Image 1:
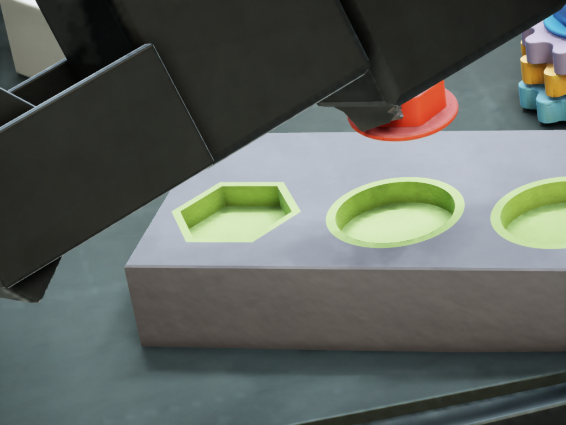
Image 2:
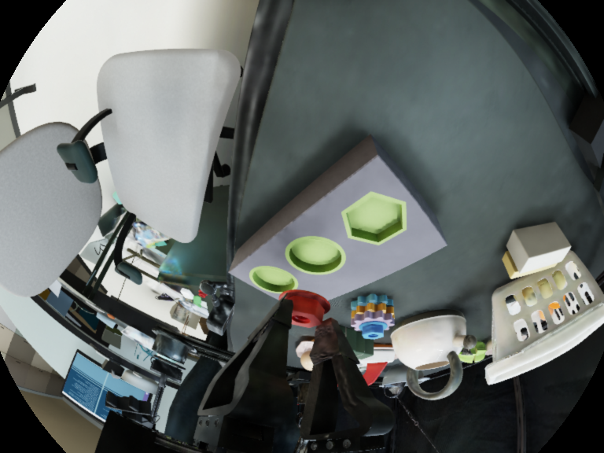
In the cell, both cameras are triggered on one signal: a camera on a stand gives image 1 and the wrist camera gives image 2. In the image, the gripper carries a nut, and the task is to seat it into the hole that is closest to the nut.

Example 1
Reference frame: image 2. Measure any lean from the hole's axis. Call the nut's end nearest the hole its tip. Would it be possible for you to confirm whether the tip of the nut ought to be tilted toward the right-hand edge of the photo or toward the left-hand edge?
It ought to be tilted toward the left-hand edge.
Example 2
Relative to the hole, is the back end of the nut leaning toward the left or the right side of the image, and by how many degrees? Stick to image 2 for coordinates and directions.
Toward the left side, 3 degrees
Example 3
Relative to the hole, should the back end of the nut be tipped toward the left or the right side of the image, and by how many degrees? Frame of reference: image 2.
Toward the right side, 3 degrees
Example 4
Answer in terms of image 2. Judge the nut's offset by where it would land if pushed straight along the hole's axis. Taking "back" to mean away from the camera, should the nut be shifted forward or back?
forward
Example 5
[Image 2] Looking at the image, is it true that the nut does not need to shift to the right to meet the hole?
No
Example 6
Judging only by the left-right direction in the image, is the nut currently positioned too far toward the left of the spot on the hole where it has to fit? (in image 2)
Yes
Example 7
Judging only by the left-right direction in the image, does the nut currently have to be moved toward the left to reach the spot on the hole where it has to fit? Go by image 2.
No
